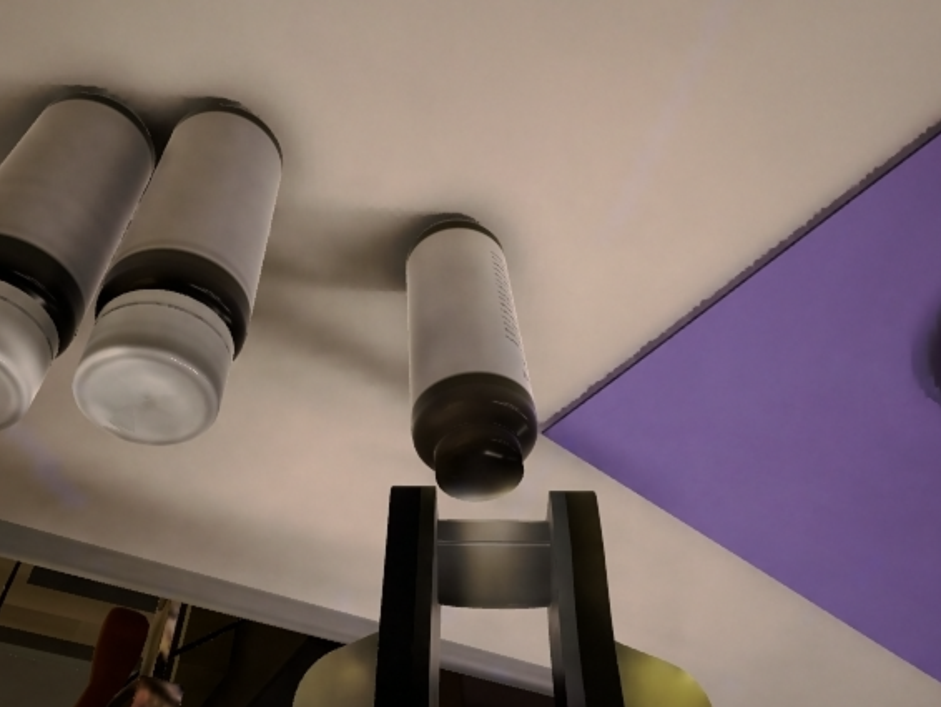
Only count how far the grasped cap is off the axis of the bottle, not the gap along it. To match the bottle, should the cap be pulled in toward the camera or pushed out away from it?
Pulled in
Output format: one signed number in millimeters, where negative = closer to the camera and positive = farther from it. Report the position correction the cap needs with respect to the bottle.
-1
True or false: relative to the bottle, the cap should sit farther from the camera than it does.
False
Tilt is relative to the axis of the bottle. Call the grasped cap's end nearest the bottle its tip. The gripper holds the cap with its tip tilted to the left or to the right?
The tip is tilted to the right.
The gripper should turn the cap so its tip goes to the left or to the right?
So the tip goes to the left.
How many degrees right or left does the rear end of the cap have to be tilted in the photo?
6.4° right.
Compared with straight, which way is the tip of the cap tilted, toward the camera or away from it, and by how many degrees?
Toward the camera, 34.7°
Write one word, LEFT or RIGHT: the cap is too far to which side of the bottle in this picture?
RIGHT
